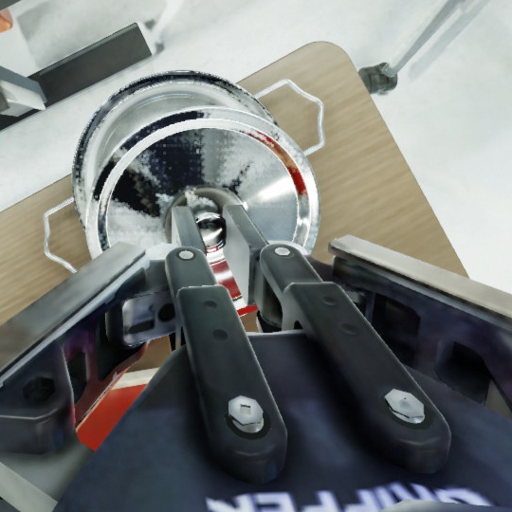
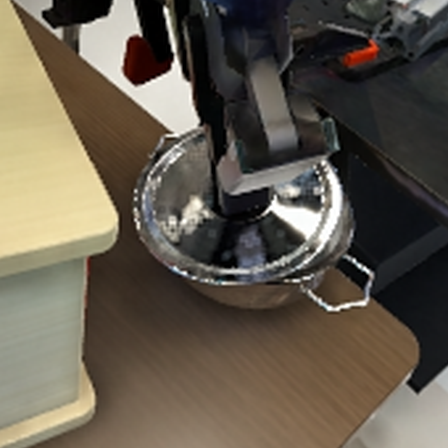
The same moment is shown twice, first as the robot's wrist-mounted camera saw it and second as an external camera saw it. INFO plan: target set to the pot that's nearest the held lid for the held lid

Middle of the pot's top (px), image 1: (180, 180)
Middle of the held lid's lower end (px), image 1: (202, 221)
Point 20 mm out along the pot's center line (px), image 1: (183, 185)
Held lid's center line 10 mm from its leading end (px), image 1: (207, 232)
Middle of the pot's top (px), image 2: (259, 204)
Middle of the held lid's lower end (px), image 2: (239, 196)
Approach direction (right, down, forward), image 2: [-0.27, 0.75, 0.60]
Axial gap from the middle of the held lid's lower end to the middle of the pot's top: 14.8 mm
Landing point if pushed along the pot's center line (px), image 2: (234, 218)
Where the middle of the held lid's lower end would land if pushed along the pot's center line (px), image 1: (199, 215)

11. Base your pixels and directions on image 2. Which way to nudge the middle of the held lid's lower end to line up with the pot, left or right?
Right

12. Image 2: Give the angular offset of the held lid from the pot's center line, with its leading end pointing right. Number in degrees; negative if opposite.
10

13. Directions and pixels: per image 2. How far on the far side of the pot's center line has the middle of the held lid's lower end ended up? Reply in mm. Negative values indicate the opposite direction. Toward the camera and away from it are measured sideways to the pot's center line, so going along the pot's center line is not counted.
-14.3

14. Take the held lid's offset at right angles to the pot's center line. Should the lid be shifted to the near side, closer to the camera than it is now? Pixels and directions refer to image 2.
No

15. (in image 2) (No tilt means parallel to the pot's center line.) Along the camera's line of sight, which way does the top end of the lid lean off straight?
Toward the camera

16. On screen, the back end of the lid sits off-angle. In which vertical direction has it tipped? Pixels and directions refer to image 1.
Down

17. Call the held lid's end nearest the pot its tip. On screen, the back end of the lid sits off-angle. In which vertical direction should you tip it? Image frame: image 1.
Up
